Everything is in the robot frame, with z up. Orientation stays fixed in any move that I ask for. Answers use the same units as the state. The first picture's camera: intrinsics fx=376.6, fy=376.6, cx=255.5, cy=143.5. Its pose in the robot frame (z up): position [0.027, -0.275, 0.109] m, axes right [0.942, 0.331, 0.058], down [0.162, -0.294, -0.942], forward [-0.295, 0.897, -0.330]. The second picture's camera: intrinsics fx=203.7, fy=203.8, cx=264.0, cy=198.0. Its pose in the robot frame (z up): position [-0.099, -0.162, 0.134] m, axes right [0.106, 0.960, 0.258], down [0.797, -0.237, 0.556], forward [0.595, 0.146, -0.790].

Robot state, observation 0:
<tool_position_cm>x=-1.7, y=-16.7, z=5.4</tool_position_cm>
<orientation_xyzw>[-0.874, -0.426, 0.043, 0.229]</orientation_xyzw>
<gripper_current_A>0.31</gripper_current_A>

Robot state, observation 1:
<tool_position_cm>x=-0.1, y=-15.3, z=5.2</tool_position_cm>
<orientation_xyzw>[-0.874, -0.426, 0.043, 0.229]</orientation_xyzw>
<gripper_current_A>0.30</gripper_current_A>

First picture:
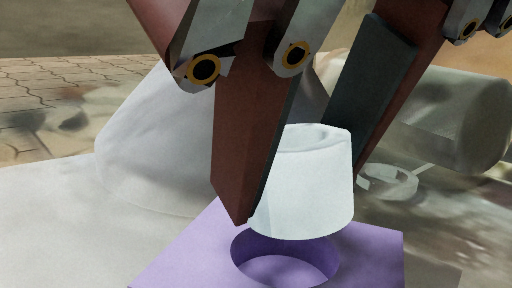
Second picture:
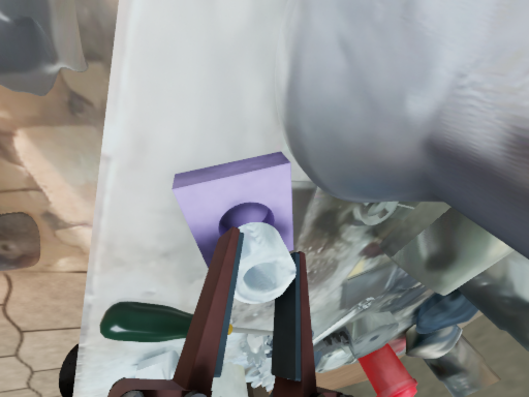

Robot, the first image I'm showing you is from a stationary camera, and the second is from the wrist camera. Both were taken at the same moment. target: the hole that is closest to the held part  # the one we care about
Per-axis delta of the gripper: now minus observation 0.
x=1.6, y=1.4, z=-0.2
